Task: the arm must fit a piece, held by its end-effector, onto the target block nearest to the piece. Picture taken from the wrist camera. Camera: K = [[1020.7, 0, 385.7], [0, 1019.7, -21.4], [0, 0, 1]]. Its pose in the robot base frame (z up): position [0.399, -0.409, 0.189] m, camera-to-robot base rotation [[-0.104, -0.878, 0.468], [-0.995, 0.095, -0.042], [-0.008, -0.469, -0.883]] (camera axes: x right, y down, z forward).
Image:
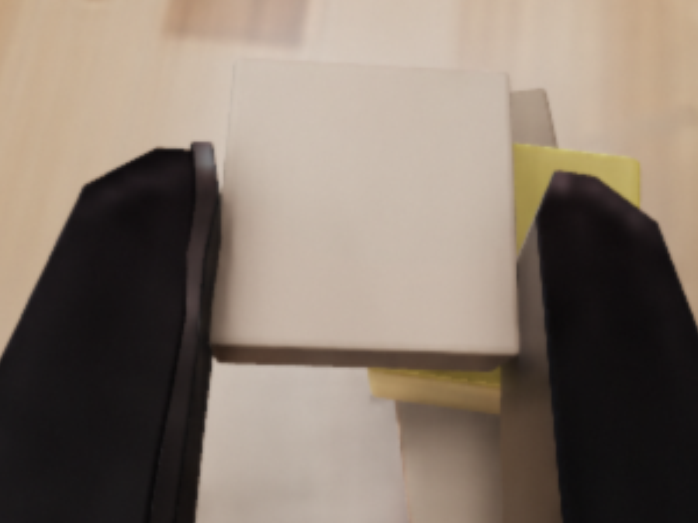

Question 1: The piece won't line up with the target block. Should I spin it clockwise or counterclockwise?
Spin it 6° clockwise.
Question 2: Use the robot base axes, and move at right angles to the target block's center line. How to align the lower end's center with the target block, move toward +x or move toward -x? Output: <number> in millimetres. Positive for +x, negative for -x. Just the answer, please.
-4
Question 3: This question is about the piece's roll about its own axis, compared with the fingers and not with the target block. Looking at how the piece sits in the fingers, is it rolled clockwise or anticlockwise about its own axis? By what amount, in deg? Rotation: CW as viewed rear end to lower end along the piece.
anticlockwise, 2°
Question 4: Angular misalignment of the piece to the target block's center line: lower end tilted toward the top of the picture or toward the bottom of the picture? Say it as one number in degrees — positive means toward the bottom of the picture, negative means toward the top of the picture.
-1
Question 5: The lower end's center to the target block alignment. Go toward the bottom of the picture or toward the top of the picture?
down
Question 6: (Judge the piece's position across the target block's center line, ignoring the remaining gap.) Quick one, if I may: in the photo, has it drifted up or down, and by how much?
Up, 3 mm
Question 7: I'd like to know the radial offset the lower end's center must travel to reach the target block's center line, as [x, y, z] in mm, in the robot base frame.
[-4.3, -16.4, 0.0]
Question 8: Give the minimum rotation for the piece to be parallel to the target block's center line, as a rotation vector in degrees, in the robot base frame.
[-6, 1, 0]
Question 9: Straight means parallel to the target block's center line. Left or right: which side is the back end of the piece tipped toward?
Right
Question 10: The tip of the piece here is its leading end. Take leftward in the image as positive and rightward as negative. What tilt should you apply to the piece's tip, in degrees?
-6°
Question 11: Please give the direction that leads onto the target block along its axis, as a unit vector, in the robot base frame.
[0.00, 0.00, -1.00]
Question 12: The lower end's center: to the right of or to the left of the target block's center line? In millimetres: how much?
left, 17 mm
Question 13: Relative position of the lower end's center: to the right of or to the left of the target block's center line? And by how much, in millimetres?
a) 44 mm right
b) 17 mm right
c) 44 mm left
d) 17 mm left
d
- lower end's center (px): (359, 230)
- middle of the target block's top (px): (509, 257)
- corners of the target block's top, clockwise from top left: (394, 124), (643, 154), (640, 407), (362, 369)
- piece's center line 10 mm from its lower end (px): (367, 207)
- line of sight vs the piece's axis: 14°
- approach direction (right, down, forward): [0.01, 0.47, 0.88]
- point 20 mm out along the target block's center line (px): (530, 208)
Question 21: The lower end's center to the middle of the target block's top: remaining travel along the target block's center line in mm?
Unclear when looking along the axis: roughly 0 to 12 mm. A look from the side would help.
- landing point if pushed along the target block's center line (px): (360, 234)
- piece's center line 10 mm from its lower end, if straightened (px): (357, 206)
